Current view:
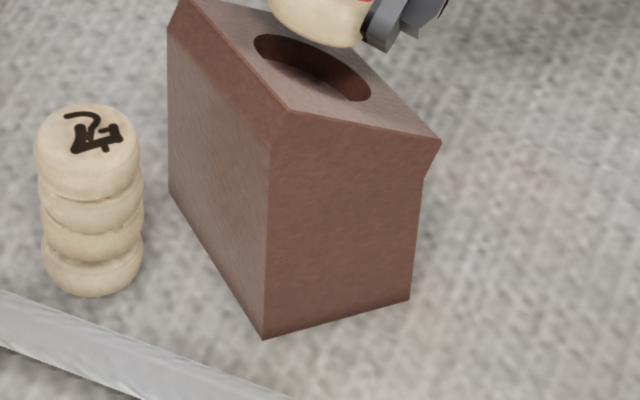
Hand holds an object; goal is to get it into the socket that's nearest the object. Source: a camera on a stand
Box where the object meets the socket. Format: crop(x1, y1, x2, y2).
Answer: crop(130, 0, 430, 300)
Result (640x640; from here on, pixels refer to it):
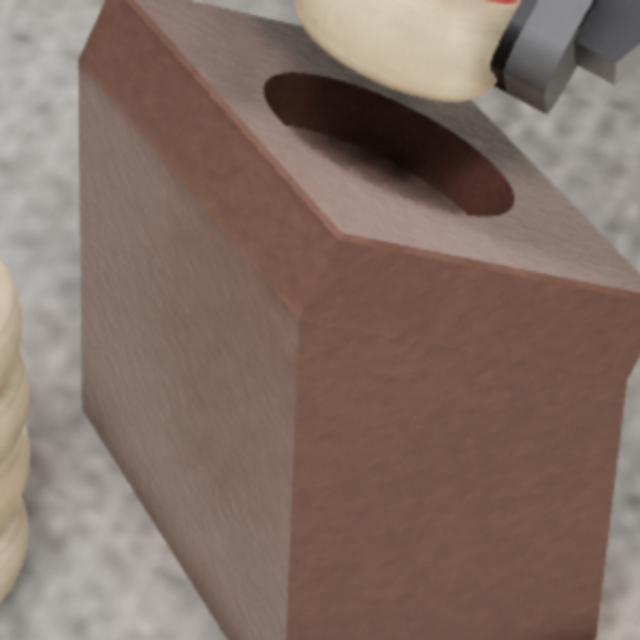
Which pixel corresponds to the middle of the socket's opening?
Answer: (389, 143)
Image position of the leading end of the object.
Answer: (389, 49)
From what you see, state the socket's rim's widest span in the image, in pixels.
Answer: 276
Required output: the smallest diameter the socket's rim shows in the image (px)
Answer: 84
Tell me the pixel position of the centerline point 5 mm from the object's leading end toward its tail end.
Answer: (407, 10)
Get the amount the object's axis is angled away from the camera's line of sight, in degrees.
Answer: 68
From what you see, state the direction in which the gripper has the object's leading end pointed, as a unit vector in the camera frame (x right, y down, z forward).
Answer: [-0.39, 0.81, 0.44]
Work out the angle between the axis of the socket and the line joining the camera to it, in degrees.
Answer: 72
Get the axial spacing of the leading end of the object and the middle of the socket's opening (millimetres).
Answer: 9.9
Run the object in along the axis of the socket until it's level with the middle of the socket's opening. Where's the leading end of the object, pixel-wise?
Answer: (351, 127)
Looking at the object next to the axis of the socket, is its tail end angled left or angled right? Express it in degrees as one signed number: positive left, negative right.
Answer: 1
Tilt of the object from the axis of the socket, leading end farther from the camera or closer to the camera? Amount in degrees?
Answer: 5 degrees farther
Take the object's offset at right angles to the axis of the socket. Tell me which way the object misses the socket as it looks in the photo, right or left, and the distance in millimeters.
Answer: Left, 4.5 millimeters
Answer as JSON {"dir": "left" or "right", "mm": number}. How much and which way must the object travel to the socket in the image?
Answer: {"dir": "right", "mm": 4.5}
